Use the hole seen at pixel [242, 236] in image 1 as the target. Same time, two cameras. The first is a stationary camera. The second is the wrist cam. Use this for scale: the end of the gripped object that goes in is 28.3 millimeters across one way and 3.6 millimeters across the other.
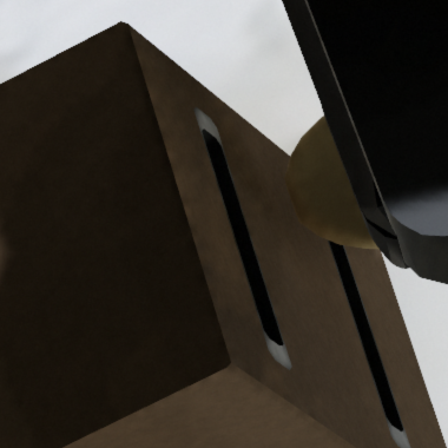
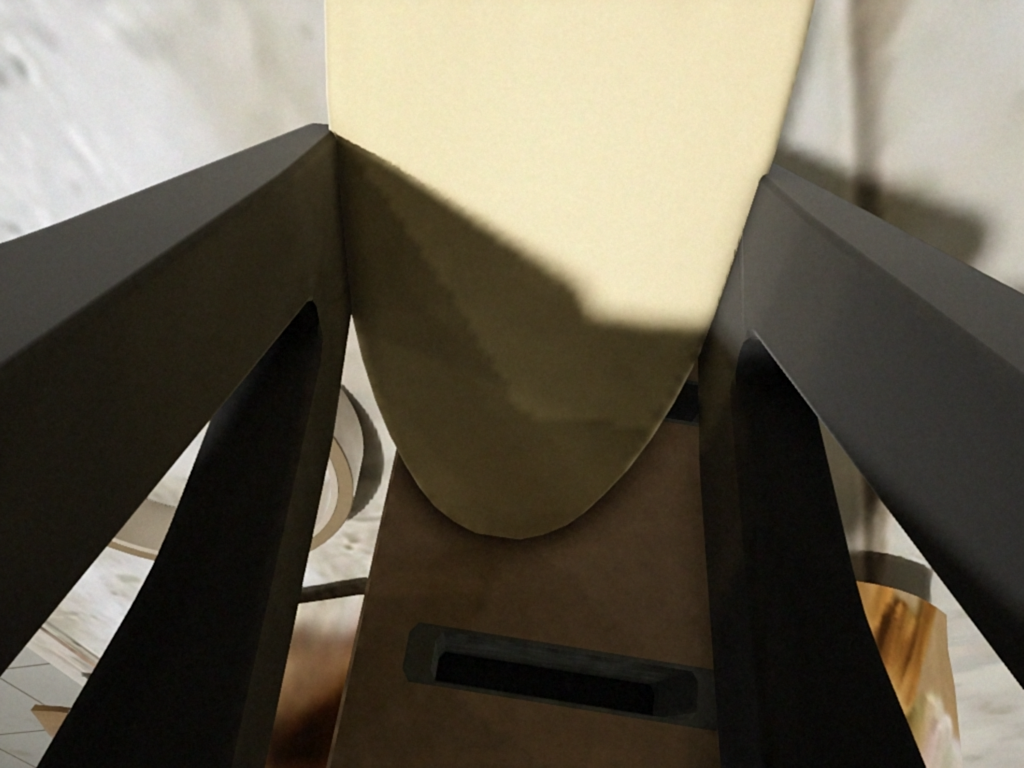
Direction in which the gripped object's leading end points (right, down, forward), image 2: [-0.08, 0.71, 0.70]
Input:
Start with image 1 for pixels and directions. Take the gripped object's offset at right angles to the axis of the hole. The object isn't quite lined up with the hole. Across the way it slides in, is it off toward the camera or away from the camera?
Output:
away
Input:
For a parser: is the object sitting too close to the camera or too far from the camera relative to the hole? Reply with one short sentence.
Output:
It is too far from the camera.
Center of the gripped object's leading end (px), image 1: [291, 199]
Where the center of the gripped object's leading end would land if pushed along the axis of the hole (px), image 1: [273, 208]
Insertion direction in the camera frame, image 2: [-0.07, 0.41, 0.91]
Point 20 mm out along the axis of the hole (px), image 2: [593, 658]
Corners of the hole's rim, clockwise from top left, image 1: [200, 125], [219, 141], [285, 349], [265, 335]
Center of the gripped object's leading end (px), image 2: [499, 526]
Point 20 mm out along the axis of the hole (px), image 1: [386, 164]
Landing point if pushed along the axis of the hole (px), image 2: [498, 532]
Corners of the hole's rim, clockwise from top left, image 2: [437, 630], [698, 672], [696, 722], [428, 679]
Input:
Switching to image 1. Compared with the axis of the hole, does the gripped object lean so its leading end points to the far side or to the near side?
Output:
Near side
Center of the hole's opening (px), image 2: [565, 675]
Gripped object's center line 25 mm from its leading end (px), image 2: [518, 373]
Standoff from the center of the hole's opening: 2.7 mm
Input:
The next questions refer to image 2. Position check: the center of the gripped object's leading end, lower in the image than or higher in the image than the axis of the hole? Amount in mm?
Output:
16.2 mm higher
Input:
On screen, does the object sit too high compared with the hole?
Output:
Yes
